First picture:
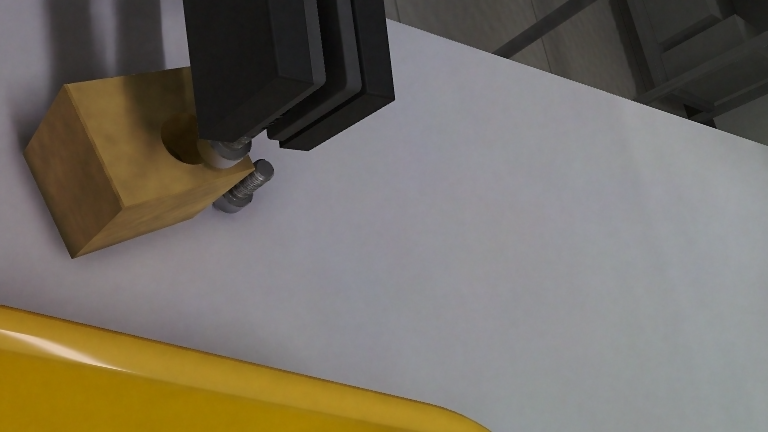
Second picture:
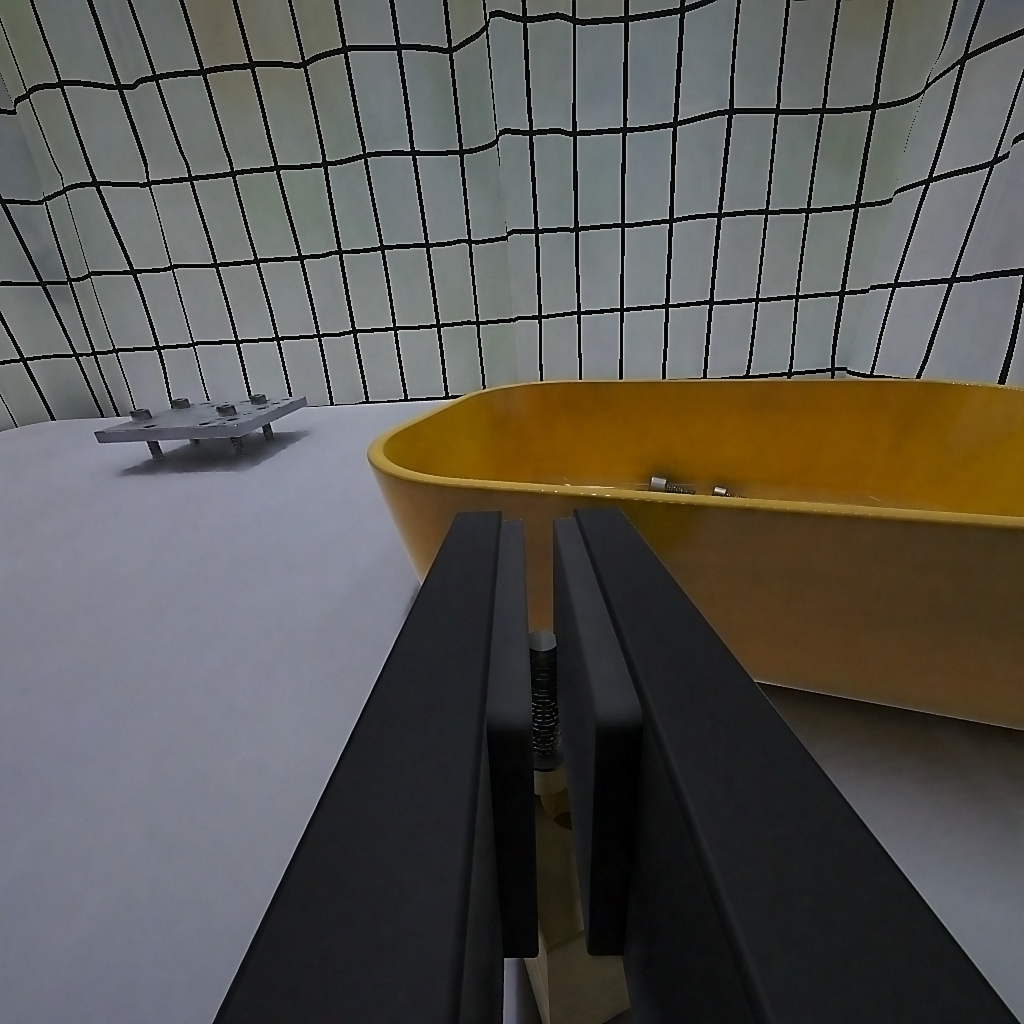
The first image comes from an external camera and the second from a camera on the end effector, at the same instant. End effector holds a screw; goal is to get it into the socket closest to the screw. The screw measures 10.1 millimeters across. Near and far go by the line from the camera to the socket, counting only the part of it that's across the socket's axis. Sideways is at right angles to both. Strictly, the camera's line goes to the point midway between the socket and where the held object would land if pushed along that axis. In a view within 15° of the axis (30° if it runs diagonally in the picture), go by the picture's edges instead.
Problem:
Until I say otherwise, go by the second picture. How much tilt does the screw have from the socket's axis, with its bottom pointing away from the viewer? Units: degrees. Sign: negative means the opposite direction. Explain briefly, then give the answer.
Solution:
If it were straight, the screw would be seen about 34° from end-on
It's seen about 38° from end-on
Its top leans 38 - 34 = 4° away from the viewer, so its bottom points toward the viewer
Answer: -4

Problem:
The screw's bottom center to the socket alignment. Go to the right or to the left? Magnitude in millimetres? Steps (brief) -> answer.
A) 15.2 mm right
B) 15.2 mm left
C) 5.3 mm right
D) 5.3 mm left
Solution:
Bottom at (543, 768), socket at (576, 791)
Gap along the axis ≈ 2.4 mm
Pushed straight in, it lands at (544, 778)
Its miss has a component of 32.4 px to the left
Scale that way ≈ 6.06 px/mm
Offset = 32.4 / 6.06 = 5.3 mm
Answer: C

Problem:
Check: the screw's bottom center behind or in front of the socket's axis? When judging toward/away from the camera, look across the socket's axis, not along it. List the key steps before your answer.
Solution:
The second picture: bottom at (543, 768), socket at (576, 791)
The first picture: bottom at (217, 146), socket at (188, 138)
Let g be the gap along the axis, d the offset away from the second picture's camera, and s the offset to the right in the second picture
s ≈ -5.4 mm
In the second picture it looks 2.7 mm out along the axis: 0.53 g + 0.85 d + 0.05 s = 2.7
In the first picture it looks 2.9 mm out along the axis: 0.58 g - 0.63 d - 0.51 s = 2.9
Solving: g = 2.4 mm, d = 2.0 mm
Answer: behind

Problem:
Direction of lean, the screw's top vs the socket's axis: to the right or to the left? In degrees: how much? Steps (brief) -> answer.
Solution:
Bottom at (543, 768)
20 mm back along its center line: (542, 673)
If it were straight, that would be at (540, 680)
The difference has a component of 1.6 px to the right
At about 6.75 px/mm, that's 1.6 / 6.75 = 0.2 mm
Its top leans asin(0.2 / 20) = 1° that way, so its bottom points to the left
Answer: right, 1°
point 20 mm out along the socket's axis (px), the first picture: (232, 94)
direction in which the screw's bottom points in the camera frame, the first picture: [-0.63, 0.27, 0.73]
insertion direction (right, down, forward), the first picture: [-0.63, 0.33, 0.70]
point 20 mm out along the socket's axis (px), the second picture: (577, 704)
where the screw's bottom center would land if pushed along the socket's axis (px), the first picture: (212, 151)
